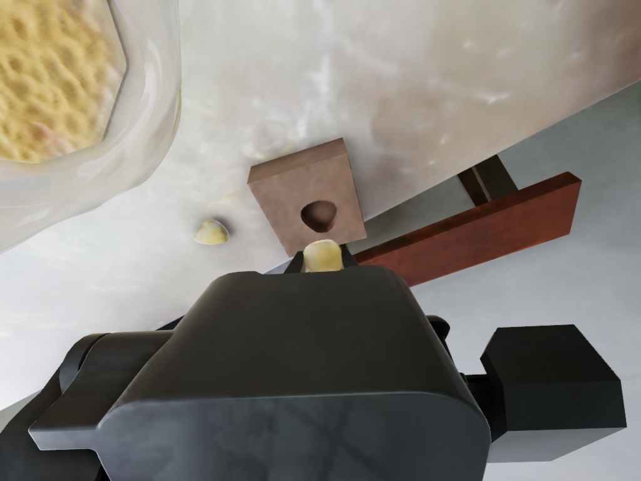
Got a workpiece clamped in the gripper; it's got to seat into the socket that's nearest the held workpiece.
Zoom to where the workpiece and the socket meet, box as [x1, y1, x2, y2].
[250, 160, 380, 290]
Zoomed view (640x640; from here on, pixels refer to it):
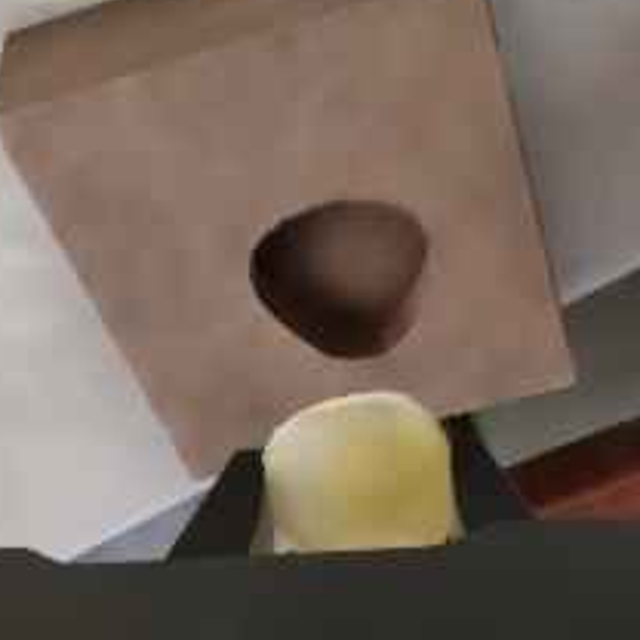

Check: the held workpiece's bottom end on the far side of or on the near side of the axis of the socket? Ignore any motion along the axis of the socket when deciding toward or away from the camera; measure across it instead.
Far side

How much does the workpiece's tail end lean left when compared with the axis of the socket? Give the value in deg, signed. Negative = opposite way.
2

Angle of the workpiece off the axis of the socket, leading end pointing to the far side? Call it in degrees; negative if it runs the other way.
12
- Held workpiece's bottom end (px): [367, 471]
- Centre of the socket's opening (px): [348, 283]
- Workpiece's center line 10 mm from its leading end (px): [369, 517]
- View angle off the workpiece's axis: 35°
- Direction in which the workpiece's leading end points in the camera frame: [-0.01, -0.52, 0.85]
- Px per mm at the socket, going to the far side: 5.4
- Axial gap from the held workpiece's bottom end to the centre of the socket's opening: 32.7 mm
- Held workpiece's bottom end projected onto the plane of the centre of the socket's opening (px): [348, 311]
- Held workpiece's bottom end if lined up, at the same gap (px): [367, 443]
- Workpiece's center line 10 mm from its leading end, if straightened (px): [374, 529]
